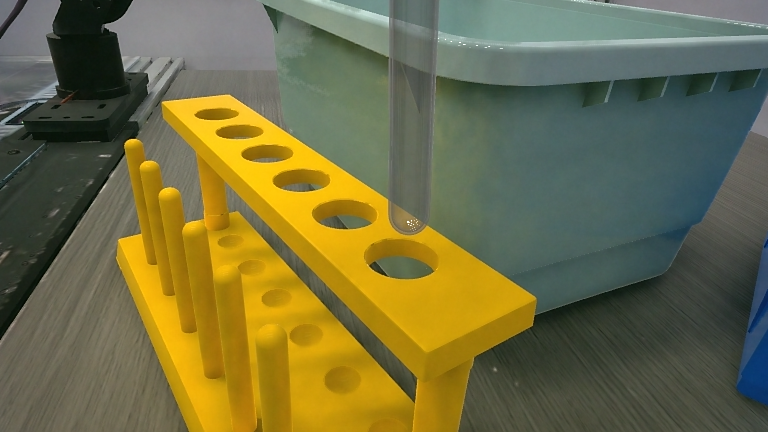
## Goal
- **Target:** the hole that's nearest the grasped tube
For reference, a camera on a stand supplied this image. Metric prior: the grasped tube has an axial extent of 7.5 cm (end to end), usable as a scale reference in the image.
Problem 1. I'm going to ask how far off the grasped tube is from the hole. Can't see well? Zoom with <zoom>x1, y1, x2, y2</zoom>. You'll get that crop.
<zoom>250, 70, 530, 350</zoom>
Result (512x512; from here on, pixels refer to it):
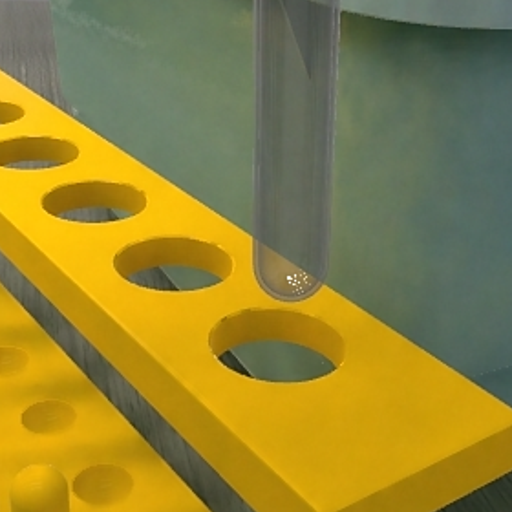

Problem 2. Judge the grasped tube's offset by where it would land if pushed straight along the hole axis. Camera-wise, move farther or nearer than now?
Farther

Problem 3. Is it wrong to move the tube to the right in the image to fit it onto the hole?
Yes

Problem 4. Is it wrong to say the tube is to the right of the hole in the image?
No

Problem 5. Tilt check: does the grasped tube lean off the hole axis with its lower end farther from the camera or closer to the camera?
closer

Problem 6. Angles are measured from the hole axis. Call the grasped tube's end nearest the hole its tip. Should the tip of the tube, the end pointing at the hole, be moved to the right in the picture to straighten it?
No

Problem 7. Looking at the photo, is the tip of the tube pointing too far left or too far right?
It's pointing too far right.
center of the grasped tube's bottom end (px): [289, 299]
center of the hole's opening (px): [278, 342]
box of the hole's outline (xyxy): [210, 307, 346, 381]
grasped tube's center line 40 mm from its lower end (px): [296, 32]
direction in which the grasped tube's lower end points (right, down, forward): [0.00, 0.93, 0.37]
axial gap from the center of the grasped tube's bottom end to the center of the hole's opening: 9.0 mm
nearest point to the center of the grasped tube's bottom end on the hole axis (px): [282, 293]
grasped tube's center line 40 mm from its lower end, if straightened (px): [312, 39]
